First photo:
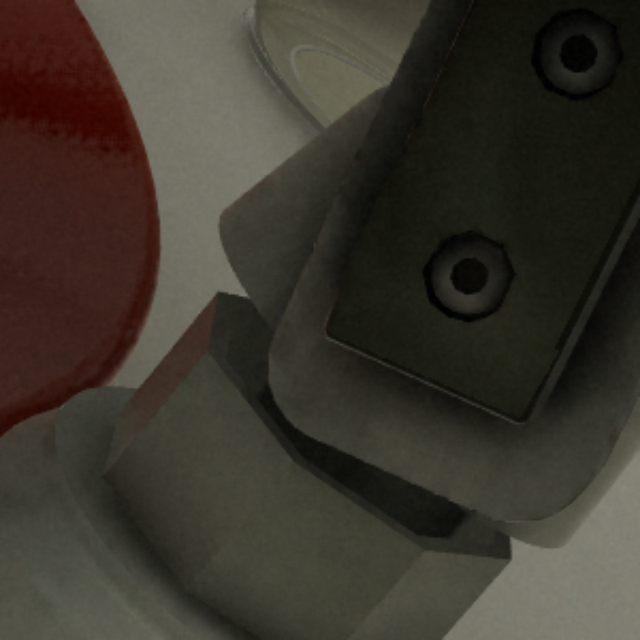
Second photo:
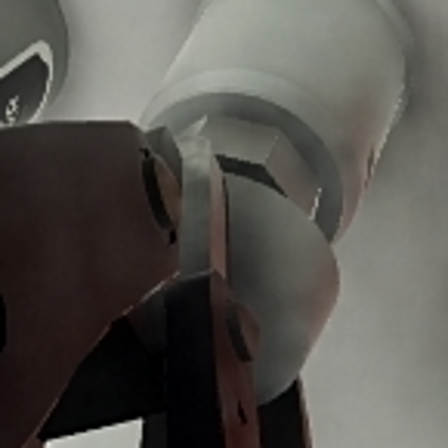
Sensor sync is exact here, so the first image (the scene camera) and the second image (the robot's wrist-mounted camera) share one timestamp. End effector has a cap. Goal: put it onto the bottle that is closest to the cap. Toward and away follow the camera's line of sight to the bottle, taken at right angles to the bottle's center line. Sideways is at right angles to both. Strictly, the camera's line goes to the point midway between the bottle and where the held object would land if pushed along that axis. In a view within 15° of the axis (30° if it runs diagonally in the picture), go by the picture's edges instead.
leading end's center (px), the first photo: (400, 374)
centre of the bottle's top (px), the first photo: (364, 424)
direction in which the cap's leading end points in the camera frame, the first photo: [-0.70, 0.69, 0.16]
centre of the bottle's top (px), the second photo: (214, 232)
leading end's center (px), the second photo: (222, 268)
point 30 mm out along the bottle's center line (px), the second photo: (144, 365)
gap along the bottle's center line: 2.9 mm
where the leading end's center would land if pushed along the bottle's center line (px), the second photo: (228, 257)
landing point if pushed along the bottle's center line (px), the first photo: (374, 404)
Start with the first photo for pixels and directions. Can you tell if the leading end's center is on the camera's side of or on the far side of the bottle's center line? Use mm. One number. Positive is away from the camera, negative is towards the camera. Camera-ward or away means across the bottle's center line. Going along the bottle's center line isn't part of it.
4.3
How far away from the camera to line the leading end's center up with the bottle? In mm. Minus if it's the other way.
-4.3
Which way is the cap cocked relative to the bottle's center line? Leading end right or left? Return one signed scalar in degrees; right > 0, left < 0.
-4
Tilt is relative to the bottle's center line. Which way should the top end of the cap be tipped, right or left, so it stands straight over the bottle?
It should be tipped left.
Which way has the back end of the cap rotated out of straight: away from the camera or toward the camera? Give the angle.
Away from the camera, 4°
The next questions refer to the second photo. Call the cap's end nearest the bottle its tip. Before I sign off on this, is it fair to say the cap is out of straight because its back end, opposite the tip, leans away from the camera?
Yes
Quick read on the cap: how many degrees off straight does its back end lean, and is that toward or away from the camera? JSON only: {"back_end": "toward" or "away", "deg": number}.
{"back_end": "away", "deg": 6}
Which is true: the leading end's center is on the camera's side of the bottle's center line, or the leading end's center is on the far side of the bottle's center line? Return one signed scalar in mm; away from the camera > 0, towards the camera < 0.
2.8
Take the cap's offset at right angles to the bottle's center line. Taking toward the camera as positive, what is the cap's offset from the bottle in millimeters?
-2.8 mm
